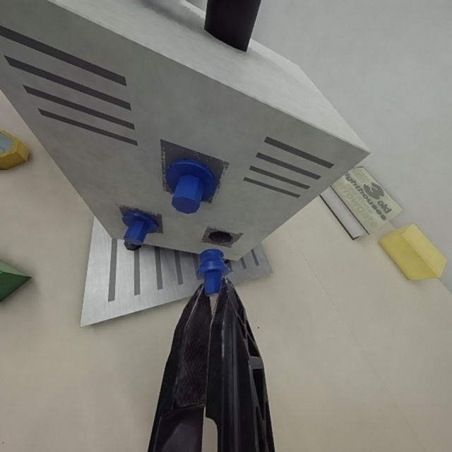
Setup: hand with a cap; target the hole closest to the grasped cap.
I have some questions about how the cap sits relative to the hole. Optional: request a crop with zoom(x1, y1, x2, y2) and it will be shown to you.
zoom(150, 190, 270, 310)
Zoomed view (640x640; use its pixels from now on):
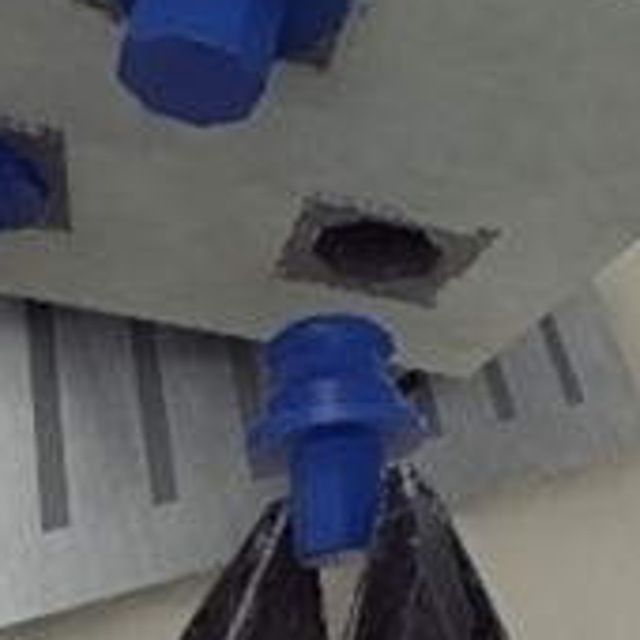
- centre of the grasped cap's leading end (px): (328, 337)
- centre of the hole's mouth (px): (376, 257)
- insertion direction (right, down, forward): [0.07, -0.84, 0.54]
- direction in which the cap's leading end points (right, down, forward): [-0.13, -0.82, 0.55]
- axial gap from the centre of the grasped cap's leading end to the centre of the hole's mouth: 13.8 mm
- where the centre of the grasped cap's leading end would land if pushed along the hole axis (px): (339, 248)
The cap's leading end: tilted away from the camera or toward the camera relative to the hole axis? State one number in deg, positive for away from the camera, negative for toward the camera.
2.2
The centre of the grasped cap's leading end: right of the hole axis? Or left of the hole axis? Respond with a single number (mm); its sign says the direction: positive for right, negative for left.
-5.5
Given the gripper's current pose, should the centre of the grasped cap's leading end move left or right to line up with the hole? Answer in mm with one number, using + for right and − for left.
5.5
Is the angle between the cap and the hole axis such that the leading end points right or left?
left
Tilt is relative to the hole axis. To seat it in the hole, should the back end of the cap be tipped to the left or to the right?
left
